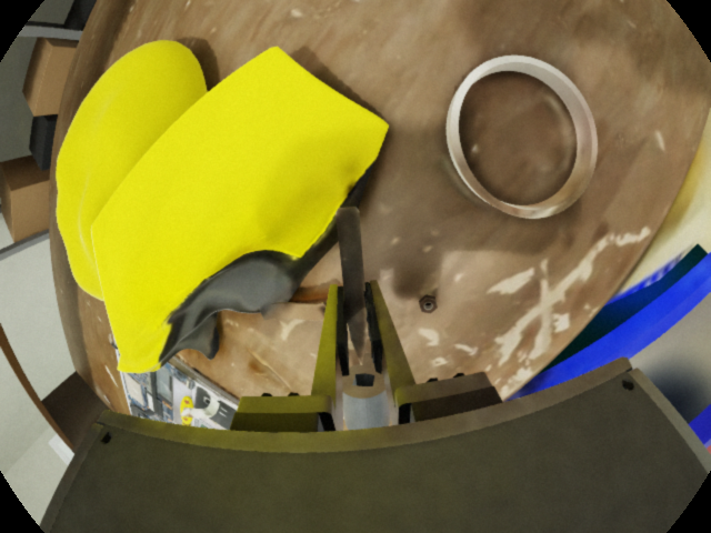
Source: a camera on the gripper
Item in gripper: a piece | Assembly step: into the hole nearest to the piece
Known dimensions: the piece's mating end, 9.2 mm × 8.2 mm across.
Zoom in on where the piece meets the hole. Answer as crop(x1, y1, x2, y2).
crop(300, 280, 420, 400)
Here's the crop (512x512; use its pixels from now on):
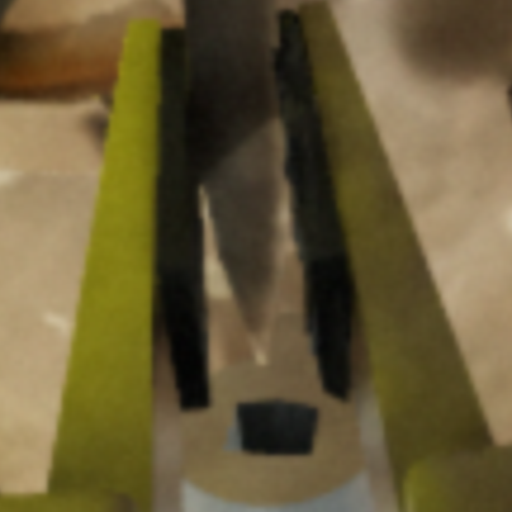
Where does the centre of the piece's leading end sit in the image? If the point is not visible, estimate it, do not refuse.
[260, 341]
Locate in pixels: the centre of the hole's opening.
[273, 426]
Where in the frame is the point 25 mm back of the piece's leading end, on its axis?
[251, 241]
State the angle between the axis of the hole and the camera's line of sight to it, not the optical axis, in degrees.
46
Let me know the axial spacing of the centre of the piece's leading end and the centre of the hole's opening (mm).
16.9
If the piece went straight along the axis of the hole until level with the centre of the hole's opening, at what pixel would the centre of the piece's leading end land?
[268, 419]
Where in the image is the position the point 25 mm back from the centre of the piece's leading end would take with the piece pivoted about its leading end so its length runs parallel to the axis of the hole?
[247, 208]
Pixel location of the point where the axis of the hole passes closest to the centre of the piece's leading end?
[265, 348]
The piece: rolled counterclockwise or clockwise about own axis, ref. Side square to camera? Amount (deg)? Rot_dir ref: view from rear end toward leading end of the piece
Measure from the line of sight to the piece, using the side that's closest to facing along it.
Can't tell exactly from this view: somewhere between 23° clockwise and 6° counterclockwise. I'd look again from closer, or from another side.
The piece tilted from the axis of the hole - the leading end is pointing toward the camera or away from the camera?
away
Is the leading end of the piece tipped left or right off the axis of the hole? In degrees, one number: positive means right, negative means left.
0
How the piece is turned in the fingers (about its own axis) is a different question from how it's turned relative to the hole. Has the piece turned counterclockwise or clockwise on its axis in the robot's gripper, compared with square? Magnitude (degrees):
Hard to tell from this view: somewhere between 8° clockwise and 21° counterclockwise. I'd look again from closer, or from another side.
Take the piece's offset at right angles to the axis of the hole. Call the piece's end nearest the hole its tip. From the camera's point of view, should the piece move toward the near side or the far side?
Toward the near side.
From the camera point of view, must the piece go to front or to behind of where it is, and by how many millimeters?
To front, 1.8 mm
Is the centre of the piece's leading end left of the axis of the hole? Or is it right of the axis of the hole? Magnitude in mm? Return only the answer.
0.7 mm left
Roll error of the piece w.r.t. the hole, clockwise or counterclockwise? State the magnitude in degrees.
Can't tell exactly from this view: probably between 7° clockwise and 22° counterclockwise. I'd look again from closer, or from another side.
